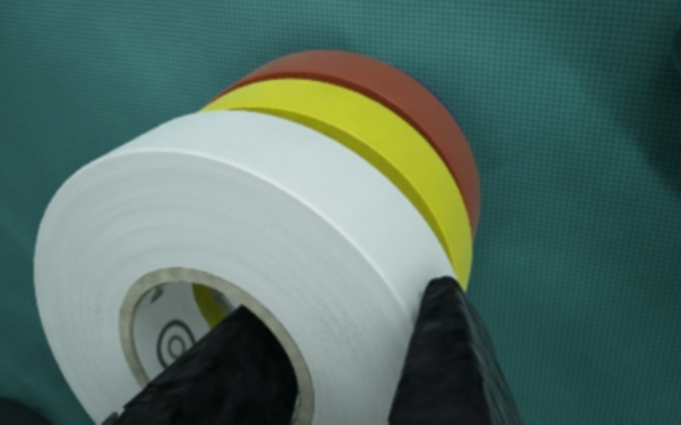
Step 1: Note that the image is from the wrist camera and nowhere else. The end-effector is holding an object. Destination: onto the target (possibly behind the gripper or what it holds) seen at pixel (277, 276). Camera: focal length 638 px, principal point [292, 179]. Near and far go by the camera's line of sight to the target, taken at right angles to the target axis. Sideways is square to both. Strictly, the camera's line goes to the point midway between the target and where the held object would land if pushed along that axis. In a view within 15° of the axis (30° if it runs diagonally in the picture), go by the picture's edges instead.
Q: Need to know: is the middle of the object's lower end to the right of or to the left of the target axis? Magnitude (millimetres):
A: 1.0 mm right
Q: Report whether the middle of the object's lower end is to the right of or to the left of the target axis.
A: right
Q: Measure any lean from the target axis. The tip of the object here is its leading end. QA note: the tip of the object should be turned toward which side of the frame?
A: Left
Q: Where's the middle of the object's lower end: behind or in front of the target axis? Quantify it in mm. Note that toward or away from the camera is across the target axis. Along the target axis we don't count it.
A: 5.8 mm in front
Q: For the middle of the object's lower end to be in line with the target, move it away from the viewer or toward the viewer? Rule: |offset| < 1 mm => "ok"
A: away
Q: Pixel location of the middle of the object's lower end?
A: [263, 304]
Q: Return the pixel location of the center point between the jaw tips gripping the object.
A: [357, 291]
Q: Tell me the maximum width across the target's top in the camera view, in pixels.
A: 360
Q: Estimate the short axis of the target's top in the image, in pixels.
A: 281
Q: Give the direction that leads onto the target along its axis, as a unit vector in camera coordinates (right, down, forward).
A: [0.36, -0.40, 0.84]
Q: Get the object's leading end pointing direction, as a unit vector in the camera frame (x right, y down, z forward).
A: [0.43, -0.39, 0.82]
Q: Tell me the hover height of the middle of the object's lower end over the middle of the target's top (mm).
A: 15.8
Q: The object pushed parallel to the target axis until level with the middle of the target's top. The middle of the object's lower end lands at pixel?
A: [293, 261]
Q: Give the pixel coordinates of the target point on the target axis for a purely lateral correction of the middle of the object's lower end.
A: [246, 319]
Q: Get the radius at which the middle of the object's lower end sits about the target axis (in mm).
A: 5.9
